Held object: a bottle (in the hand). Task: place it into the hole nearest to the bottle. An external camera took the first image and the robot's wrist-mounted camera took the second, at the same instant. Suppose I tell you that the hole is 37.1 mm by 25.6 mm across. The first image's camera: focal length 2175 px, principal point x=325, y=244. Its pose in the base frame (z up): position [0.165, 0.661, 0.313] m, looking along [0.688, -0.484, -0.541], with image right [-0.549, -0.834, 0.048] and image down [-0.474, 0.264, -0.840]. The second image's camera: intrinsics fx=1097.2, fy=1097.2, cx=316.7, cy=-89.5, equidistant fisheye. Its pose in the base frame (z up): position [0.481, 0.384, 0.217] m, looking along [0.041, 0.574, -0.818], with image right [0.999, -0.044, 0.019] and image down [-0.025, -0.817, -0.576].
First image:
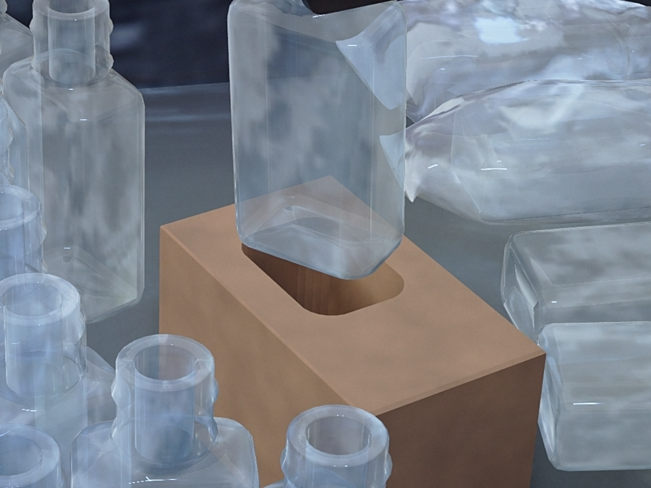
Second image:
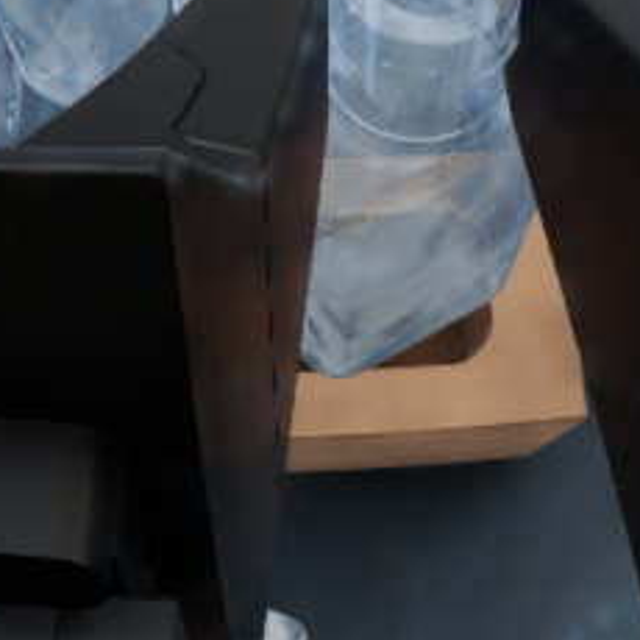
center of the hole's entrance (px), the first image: x=322, y=264
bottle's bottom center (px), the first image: x=320, y=241
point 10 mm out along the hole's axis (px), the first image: x=324, y=226
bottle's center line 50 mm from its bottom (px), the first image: x=317, y=46
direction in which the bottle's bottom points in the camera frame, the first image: [0.01, 0.81, 0.59]
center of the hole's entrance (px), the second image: x=372, y=290
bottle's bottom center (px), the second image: x=385, y=282
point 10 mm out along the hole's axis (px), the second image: x=376, y=272
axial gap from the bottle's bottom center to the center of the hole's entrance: 5.2 mm
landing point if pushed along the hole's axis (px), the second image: x=382, y=291
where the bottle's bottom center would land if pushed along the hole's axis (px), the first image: x=318, y=261

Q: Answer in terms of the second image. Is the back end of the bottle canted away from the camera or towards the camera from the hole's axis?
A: away

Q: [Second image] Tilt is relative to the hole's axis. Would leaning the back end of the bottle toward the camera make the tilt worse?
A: No

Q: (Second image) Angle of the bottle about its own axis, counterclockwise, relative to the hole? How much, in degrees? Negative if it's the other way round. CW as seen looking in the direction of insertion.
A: +26

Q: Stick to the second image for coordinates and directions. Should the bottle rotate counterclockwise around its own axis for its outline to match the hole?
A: no
